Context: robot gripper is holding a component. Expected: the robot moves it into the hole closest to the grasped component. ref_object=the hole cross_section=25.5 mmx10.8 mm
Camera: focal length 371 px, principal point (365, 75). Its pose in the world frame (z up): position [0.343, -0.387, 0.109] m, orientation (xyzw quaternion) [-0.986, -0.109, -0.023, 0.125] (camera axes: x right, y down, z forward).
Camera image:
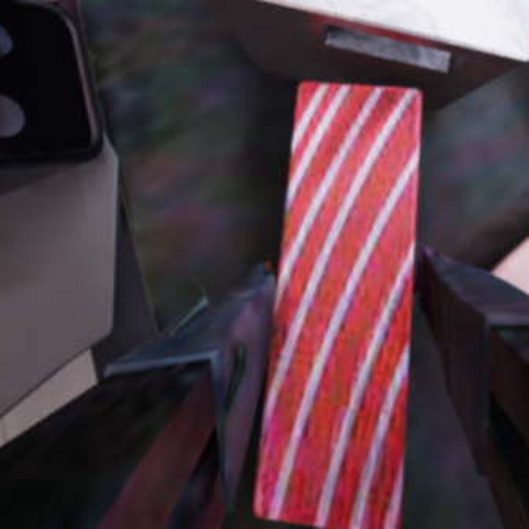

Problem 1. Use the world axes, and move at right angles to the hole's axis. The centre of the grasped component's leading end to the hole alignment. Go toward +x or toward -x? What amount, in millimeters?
+x, 4 mm
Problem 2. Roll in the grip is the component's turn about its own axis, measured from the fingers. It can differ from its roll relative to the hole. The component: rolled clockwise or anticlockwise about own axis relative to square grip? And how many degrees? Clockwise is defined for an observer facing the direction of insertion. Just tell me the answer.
Anticlockwise, 6 degrees
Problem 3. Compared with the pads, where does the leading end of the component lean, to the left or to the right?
Right
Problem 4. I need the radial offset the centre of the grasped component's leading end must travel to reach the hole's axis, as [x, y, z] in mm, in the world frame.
[3.6, 0.0, 12.7]
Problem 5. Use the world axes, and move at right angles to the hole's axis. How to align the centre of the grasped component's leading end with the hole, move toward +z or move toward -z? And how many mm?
+z, 13 mm
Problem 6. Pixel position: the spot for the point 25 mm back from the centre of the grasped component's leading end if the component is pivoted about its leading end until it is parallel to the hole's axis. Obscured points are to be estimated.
(334, 210)
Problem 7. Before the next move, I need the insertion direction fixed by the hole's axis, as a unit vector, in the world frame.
[0.00, 1.00, 0.00]
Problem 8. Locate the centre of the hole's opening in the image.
(391, 50)
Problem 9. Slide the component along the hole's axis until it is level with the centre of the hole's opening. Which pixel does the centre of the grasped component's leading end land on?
(366, 64)
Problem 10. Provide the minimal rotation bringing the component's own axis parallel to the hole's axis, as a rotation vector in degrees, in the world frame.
[-5, 0, -8]
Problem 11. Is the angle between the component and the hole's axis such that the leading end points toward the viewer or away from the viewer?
Toward
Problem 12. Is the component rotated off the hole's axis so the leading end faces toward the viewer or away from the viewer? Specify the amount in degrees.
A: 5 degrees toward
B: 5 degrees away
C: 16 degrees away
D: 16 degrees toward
A
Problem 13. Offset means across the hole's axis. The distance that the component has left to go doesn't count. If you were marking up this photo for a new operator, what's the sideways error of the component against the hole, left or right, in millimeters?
Left, 4 mm
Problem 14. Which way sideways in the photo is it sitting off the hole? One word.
left
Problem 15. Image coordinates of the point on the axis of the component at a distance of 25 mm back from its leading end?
(351, 211)
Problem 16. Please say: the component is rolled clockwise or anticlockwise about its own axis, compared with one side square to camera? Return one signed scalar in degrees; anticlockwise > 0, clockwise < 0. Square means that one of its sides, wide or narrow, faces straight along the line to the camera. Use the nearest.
5
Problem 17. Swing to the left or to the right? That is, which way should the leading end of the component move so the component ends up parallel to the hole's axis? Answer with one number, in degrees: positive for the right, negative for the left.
8
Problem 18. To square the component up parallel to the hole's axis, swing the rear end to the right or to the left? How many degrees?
Left, 8 degrees
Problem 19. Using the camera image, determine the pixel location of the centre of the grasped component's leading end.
(361, 87)
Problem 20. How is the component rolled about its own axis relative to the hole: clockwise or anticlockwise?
Anticlockwise
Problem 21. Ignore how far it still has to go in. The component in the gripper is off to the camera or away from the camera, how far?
Away from the camera, 12 mm.
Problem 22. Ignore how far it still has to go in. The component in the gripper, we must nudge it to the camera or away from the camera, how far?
To the camera, 12 mm.
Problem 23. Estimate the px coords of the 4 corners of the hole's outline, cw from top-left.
(321, 22), (469, 57), (450, 73), (323, 43)
